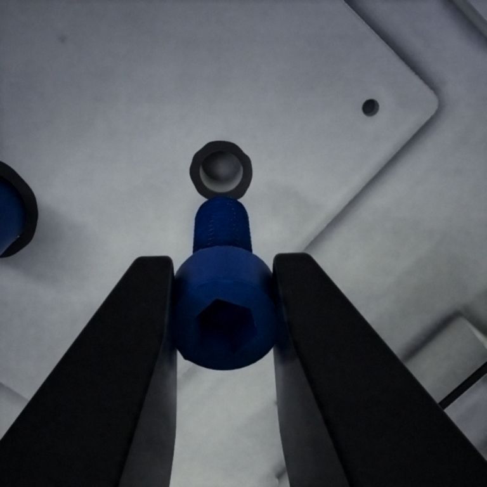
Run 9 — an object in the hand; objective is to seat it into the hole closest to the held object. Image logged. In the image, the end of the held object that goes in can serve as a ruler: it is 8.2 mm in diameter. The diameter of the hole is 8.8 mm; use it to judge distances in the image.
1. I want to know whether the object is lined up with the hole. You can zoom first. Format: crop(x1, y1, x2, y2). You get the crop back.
crop(60, 90, 340, 370)
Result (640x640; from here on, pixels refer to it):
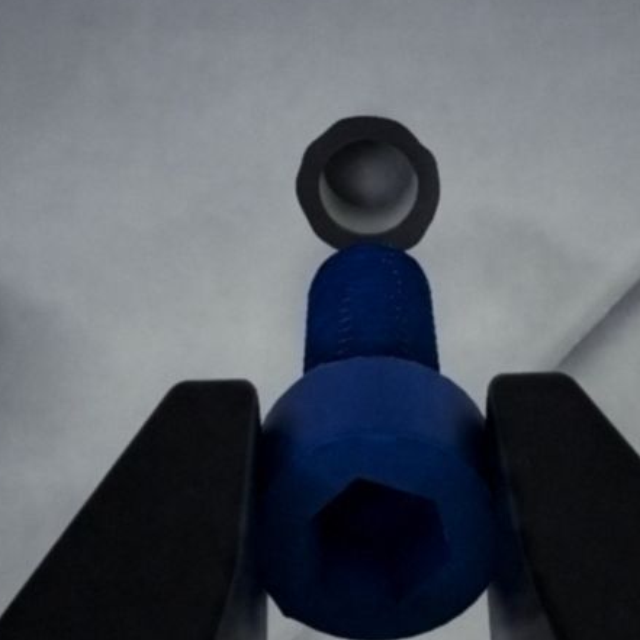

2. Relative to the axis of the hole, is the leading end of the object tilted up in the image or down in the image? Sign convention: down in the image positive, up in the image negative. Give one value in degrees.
-7

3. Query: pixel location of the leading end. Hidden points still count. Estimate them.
x=369, y=294

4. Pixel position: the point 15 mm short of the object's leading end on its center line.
x=372, y=407

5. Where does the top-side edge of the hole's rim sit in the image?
x=368, y=139

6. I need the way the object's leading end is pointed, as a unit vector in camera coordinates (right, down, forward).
[-0.05, -0.48, 0.88]

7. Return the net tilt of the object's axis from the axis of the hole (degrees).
7
